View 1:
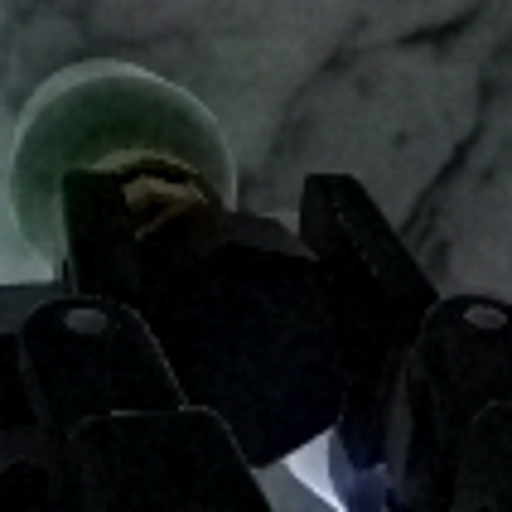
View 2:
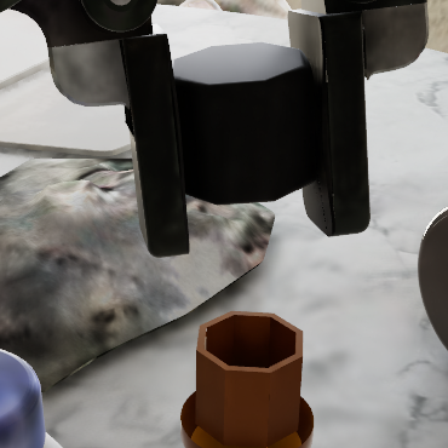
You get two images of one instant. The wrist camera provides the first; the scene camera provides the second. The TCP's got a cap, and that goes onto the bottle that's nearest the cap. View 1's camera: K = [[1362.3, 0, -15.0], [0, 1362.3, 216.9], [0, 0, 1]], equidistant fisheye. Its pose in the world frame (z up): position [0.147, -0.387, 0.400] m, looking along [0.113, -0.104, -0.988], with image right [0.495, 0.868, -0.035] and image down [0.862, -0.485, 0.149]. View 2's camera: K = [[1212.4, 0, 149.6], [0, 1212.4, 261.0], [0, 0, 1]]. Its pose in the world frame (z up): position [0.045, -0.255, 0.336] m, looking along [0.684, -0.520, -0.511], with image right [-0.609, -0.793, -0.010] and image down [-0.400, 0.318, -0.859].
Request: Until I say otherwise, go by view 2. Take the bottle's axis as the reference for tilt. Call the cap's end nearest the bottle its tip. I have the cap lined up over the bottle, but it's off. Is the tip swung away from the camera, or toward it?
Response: Toward the camera.
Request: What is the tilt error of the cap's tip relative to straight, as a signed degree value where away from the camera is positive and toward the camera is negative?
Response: -4°
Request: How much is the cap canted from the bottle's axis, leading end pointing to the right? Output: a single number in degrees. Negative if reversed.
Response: 5
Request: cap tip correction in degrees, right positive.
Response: -5
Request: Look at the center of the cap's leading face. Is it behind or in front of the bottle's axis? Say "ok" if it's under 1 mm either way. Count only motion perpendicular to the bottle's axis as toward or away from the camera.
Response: In front
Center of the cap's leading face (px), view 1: [209, 306]
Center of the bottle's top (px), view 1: [161, 263]
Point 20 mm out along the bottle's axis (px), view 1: [175, 291]
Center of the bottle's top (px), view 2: [250, 340]
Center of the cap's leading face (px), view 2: [244, 178]
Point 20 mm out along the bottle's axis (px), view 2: [253, 251]
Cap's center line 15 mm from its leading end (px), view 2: [239, 98]
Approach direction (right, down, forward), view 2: [0.01, 0.86, 0.51]
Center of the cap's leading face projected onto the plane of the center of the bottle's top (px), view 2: [239, 345]
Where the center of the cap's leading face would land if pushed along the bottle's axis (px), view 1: [178, 254]
